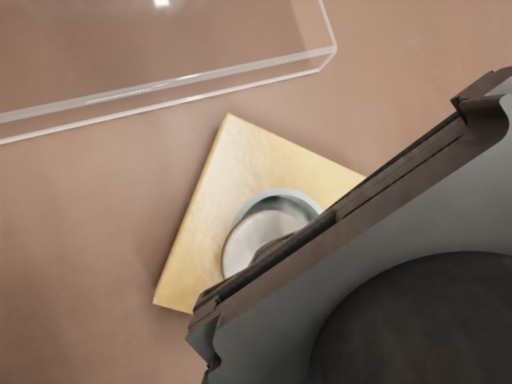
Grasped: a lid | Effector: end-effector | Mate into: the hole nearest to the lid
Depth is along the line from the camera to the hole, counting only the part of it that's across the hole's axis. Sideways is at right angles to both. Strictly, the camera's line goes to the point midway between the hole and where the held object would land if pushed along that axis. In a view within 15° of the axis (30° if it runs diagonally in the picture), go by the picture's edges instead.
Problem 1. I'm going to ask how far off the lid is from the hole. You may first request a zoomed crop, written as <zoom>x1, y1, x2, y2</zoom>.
<zoom>140, 60, 410, 330</zoom>
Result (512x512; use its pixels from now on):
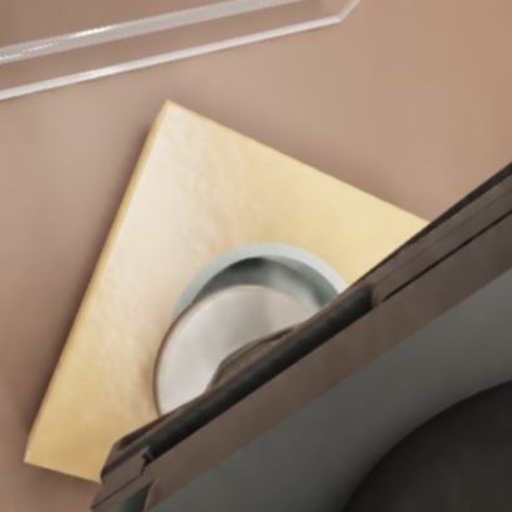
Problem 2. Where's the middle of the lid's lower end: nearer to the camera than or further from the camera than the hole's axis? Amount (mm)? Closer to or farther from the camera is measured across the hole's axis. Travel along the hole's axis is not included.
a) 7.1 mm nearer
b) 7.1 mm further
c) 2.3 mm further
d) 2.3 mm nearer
a
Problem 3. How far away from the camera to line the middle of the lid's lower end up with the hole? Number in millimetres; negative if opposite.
7.1
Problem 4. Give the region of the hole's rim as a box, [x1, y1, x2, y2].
[179, 255, 354, 445]
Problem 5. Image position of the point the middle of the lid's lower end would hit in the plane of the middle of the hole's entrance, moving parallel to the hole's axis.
(241, 376)
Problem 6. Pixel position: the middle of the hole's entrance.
(271, 349)
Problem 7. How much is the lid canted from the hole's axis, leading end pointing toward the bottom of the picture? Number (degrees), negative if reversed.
-1
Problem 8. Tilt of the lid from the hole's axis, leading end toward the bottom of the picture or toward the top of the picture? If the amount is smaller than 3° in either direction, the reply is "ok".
ok
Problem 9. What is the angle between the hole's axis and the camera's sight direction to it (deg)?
23°
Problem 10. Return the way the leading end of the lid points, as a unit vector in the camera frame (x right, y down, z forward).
[-0.28, 0.05, 0.96]
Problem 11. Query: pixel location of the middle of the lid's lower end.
(245, 378)
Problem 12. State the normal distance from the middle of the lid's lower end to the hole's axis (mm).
13.8 mm
